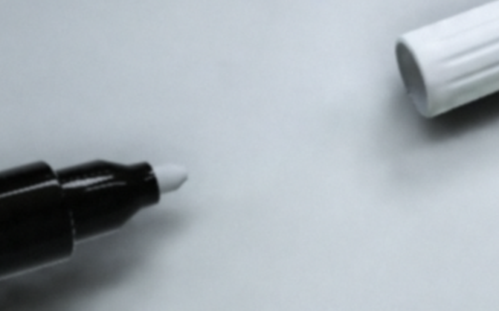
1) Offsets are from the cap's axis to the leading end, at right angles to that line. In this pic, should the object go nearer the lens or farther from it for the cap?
Farther

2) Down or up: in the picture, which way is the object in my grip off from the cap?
down

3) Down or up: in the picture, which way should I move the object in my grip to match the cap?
up

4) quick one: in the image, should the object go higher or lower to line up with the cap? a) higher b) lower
a

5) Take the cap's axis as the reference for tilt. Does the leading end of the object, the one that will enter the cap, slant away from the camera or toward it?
away

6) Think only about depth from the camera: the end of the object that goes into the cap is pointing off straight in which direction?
Away from the camera

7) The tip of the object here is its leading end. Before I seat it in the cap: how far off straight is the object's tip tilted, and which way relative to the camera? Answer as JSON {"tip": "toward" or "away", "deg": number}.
{"tip": "away", "deg": 10}

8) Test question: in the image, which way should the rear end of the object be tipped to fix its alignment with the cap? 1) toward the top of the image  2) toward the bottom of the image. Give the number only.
2
